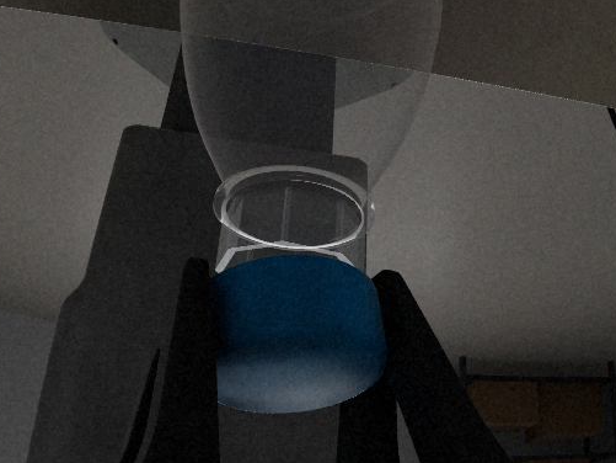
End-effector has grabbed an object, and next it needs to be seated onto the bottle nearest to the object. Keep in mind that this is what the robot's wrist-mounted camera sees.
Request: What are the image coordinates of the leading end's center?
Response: (284, 307)
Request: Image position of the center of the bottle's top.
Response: (288, 274)
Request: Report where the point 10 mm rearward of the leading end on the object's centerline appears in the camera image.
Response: (289, 357)
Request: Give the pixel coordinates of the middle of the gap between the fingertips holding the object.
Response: (285, 277)
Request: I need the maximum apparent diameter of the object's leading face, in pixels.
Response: 186
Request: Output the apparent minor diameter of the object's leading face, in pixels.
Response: 97
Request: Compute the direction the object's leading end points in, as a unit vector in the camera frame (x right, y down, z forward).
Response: [-0.07, -0.65, 0.75]
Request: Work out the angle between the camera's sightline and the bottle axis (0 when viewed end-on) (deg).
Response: 66
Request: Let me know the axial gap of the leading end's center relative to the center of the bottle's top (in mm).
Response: 6.8
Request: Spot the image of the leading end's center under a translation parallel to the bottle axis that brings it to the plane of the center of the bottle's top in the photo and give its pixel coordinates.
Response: (288, 272)
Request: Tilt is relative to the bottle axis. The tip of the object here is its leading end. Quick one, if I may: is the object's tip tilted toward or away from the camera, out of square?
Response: Away
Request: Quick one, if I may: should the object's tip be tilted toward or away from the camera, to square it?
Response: Toward
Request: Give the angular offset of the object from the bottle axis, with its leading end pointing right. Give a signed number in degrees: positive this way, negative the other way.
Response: -9
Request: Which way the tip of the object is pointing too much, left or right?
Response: It points too much to the left.
